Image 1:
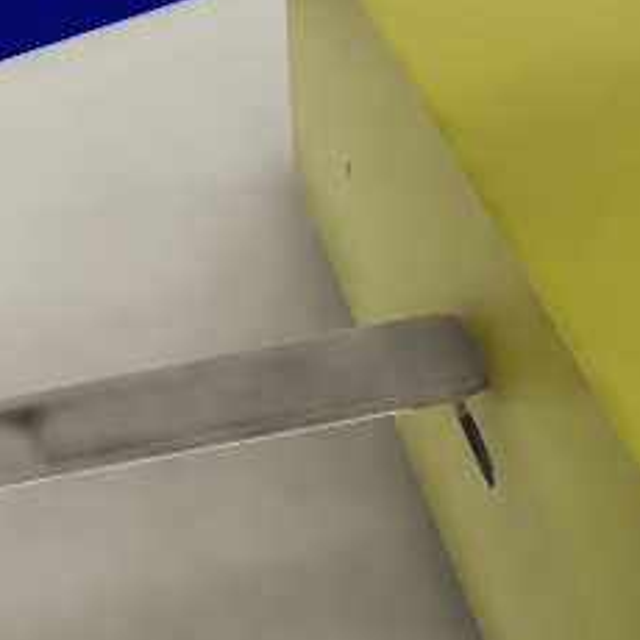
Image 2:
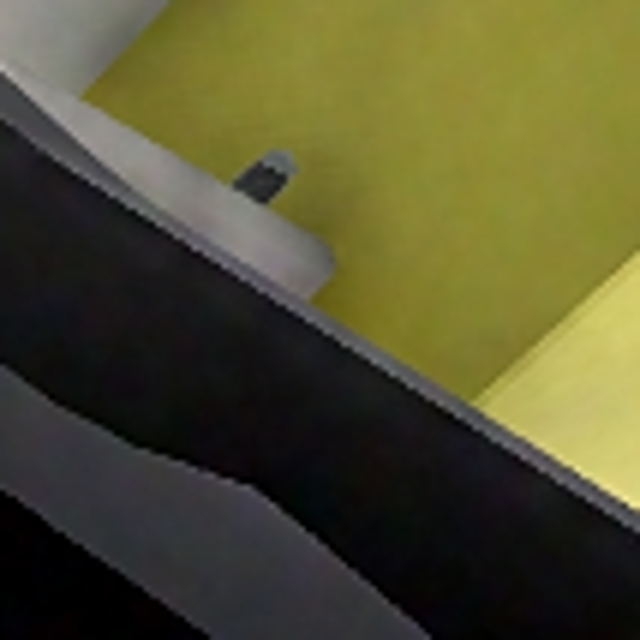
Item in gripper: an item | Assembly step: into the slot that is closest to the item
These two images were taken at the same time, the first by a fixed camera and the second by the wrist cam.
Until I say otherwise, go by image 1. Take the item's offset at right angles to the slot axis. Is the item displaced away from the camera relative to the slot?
No

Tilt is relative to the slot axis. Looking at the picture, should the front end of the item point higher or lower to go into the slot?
lower

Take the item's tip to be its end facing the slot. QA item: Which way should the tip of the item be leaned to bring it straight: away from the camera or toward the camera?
The tip should be leaned 3° away from the camera.

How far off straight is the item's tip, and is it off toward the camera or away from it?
3°, toward the camera

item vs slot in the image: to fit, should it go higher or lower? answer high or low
low

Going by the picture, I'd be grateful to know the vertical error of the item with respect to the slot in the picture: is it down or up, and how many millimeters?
Up, 7.6 mm

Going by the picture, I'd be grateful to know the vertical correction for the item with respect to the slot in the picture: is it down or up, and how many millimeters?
Down, 7.6 mm
